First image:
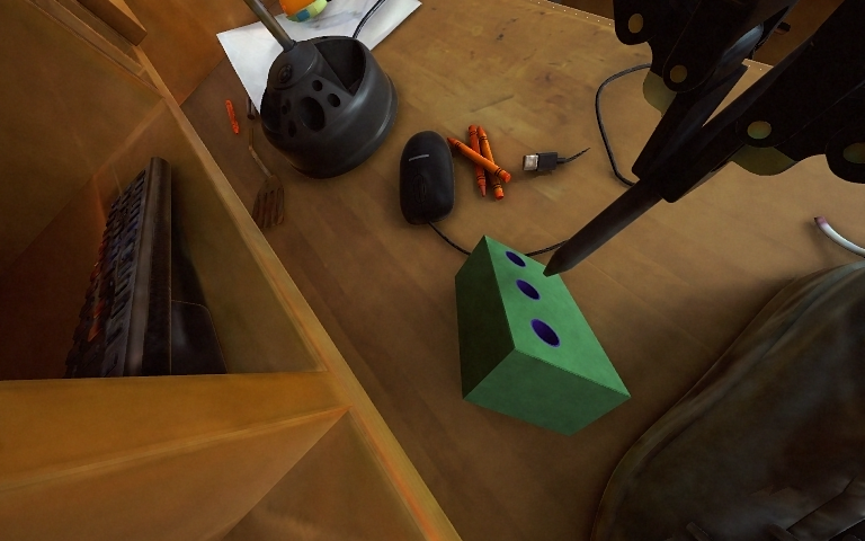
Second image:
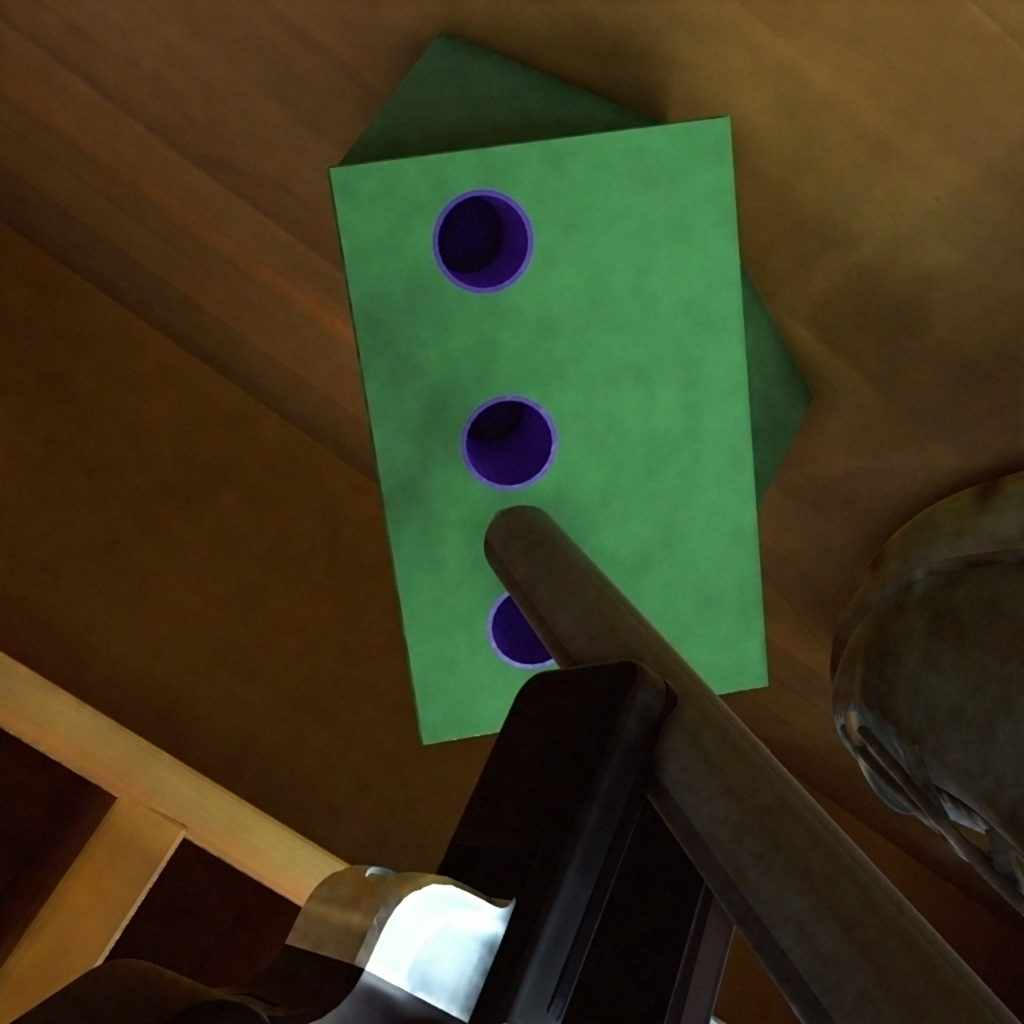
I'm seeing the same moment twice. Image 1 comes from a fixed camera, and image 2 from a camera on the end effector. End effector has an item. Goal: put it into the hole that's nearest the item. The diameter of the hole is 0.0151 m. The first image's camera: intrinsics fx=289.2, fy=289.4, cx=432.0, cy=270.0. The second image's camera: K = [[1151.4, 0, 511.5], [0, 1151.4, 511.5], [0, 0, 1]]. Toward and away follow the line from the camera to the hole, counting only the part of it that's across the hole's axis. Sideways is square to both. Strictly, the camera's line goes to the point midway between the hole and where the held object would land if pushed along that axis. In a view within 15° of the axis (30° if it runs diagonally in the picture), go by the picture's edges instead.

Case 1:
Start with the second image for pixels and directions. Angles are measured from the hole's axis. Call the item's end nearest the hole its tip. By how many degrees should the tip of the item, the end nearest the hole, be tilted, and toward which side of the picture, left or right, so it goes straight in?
8° to the right
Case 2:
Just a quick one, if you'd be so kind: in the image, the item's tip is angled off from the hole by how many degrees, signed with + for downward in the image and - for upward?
-3°
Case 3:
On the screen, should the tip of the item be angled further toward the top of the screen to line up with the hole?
No
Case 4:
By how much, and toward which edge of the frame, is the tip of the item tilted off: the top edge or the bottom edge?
3° toward the top edge
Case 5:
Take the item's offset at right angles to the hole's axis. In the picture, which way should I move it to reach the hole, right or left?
right
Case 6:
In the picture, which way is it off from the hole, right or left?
left
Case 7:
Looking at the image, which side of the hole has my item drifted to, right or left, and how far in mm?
Left, 3.1 mm
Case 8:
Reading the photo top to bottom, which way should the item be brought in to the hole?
Toward the top
